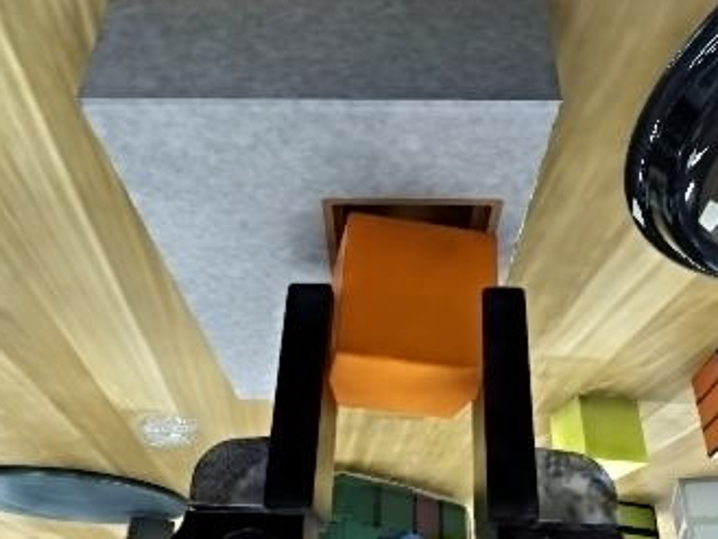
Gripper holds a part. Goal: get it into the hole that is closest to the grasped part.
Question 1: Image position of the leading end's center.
[407, 258]

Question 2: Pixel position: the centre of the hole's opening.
[409, 250]

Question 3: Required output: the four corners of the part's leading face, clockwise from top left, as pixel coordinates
[349, 209], [498, 232], [454, 298], [330, 281]

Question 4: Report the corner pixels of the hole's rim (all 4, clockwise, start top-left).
[331, 204], [492, 205], [473, 288], [341, 286]

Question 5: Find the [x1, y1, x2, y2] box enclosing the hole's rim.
[331, 204, 492, 288]

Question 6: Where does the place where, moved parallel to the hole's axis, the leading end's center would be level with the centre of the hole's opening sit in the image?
[407, 249]

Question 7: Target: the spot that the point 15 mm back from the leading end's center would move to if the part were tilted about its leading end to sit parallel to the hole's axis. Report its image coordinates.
[407, 330]

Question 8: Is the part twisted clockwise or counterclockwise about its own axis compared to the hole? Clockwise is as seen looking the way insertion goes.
Clockwise

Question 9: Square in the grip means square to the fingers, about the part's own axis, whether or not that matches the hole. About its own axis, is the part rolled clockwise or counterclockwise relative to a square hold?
Clockwise

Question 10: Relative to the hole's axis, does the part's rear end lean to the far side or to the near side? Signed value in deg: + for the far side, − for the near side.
3

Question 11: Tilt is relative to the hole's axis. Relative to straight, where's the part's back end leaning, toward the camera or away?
It's leaning away from the camera.
